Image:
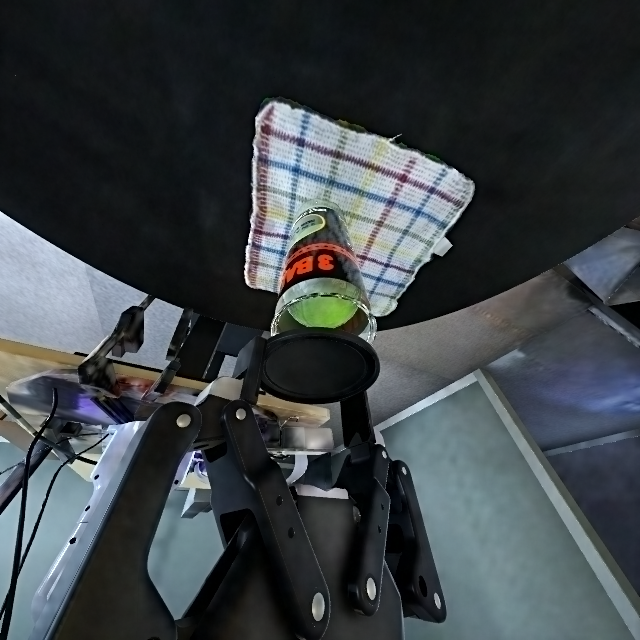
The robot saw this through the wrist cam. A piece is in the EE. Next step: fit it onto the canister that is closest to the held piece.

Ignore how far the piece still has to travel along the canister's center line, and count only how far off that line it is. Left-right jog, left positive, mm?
-6.1 mm
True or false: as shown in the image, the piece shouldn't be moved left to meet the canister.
True
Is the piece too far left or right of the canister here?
left
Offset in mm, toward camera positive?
-6.0 mm
